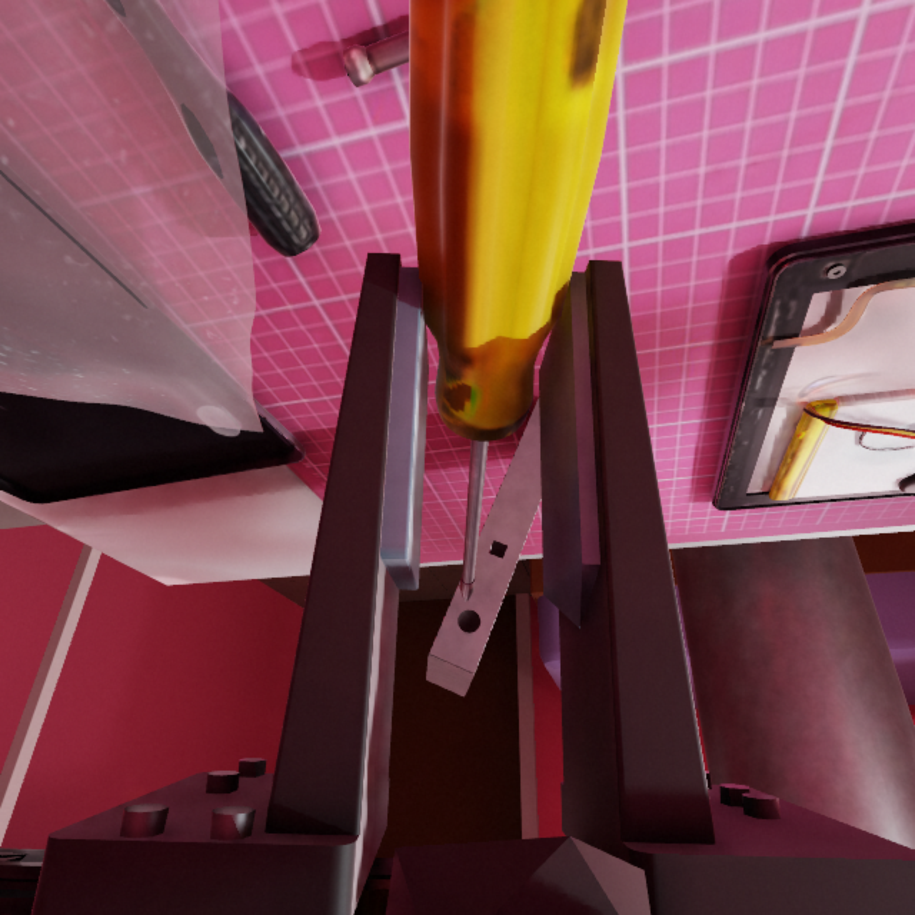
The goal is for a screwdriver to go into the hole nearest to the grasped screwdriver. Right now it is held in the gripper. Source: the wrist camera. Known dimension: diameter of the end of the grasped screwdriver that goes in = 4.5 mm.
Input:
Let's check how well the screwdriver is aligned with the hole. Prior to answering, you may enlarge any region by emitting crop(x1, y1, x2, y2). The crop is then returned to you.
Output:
crop(360, 540, 510, 690)
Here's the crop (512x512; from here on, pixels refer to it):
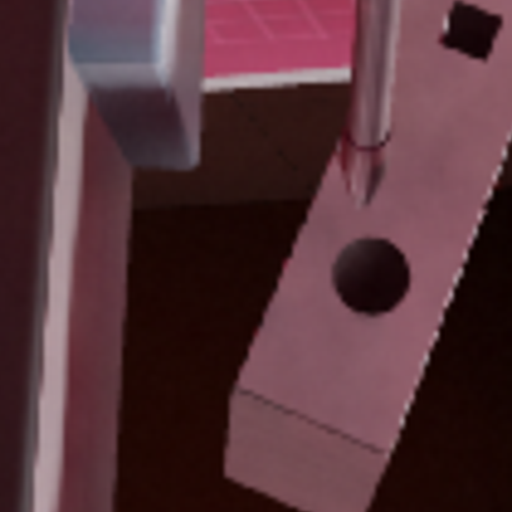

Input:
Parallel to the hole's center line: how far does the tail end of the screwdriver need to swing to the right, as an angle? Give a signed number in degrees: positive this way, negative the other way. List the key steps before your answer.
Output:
Leading end at [361, 197]
30 mm back along its center line: [371, 63]
If it were straight, that would be at [391, 76]
The difference has a component of 23.2 px to the left
At about 13.04 px/mm, that's 23.2 / 13.04 = 1.8 mm
Its tail end leans asin(1.8 / 30) = 3° that way, so its leading end points to the right
Answer: 3

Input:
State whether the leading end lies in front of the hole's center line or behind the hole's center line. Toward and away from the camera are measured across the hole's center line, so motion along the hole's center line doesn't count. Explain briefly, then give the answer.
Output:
Leading end at [361, 197], hole at [371, 275]
Gap along the axis ≈ 15.7 mm
Pushed straight in, it lands at [349, 248]
Its miss has a component of 20.4 px away from the viewer
Scale that way ≈ 10.36 px/mm
Offset = 20.4 / 10.36 = 2.0 mm
Answer: behind

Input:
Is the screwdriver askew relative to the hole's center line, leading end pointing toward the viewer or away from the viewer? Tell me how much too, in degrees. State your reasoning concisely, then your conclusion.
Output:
If it were straight, the screwdriver would be seen about 18° from end-on
It's seen about 20° from end-on
Its tail end leans 20 - 18 = 2° away from the viewer, so its leading end points toward the viewer
Answer: toward, 2°
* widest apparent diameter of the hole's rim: 79 px
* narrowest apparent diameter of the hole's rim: 77 px
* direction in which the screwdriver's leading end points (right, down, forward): [-0.01, 0.54, 0.84]
